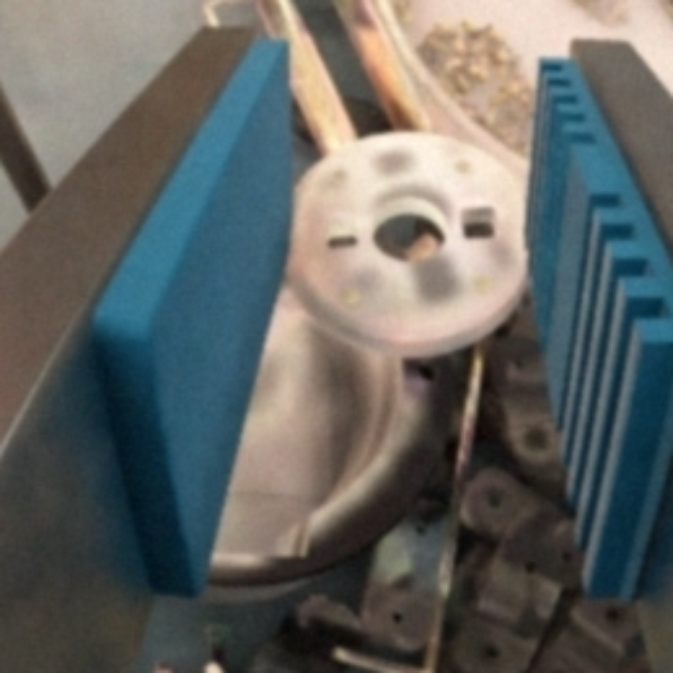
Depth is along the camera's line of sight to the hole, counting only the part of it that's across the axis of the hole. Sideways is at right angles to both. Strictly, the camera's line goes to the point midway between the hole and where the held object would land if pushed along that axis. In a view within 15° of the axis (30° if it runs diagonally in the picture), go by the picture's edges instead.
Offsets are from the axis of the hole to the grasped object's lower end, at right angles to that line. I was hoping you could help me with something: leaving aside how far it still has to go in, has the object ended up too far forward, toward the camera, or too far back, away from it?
back

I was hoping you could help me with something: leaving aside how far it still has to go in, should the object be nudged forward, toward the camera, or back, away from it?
forward

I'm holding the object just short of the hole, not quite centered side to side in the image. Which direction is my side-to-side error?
Rightward.

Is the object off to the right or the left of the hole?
It's off to the right.

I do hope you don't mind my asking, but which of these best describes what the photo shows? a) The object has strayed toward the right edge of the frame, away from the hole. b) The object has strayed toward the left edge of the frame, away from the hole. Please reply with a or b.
a

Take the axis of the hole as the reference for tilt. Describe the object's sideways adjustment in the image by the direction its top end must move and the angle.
Right, 16.0°
